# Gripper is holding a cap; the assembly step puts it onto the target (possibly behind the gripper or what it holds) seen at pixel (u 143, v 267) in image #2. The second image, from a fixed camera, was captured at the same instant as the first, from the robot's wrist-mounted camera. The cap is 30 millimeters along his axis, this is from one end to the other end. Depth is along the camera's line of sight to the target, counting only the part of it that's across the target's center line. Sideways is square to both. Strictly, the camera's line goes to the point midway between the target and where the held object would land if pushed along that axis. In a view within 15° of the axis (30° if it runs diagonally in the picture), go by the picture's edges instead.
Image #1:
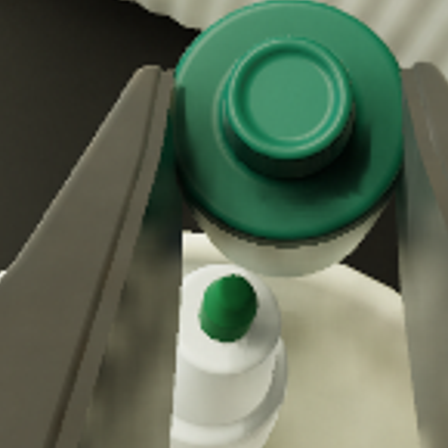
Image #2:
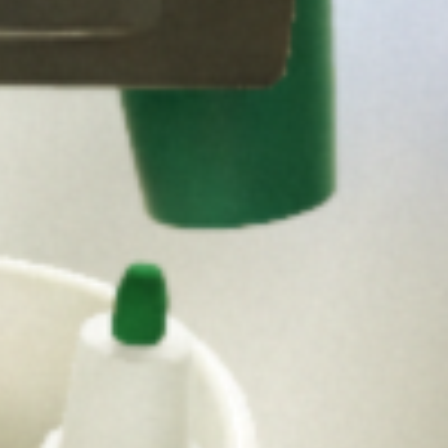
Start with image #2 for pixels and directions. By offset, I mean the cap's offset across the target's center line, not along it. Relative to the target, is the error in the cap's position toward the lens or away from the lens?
Toward the lens
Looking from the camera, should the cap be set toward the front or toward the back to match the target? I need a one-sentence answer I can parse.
It should be set toward the back.
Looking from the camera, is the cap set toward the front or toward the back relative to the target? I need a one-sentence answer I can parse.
It is set toward the front.
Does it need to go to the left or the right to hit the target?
left
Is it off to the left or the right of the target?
right
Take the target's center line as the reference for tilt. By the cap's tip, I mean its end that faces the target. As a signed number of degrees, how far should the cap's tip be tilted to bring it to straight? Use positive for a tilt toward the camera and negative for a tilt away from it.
-9°
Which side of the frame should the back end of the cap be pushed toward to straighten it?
Right
